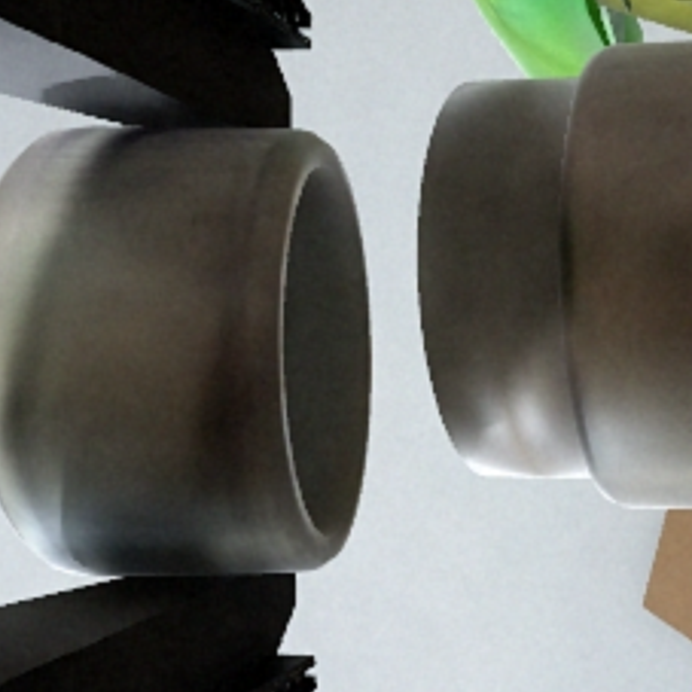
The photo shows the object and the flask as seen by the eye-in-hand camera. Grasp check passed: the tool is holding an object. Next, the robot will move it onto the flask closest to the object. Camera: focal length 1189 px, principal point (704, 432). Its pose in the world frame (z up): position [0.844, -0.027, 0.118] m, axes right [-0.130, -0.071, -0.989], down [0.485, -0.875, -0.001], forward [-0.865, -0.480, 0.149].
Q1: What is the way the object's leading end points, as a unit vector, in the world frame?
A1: [-0.21, -0.11, -0.97]

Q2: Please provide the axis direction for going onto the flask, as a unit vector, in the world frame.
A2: [0.00, 0.00, -1.00]

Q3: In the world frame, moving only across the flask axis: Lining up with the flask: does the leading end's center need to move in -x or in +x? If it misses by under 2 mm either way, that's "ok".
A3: -x

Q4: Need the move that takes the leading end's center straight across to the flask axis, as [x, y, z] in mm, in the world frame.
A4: [-4.2, 8.6, 0.0]

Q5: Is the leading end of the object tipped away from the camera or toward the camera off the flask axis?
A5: Away

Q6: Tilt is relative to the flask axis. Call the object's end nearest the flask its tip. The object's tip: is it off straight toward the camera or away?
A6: Away, by 13.4°.
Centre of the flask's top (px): (488, 282)
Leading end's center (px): (332, 352)
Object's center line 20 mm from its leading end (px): (187, 352)
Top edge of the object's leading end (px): (326, 132)
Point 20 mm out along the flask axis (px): (352, 285)
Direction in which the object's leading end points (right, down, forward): [1.00, 0.00, 0.09]
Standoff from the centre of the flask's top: 23.3 mm
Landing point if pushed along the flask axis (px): (489, 351)
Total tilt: 13.5 degrees
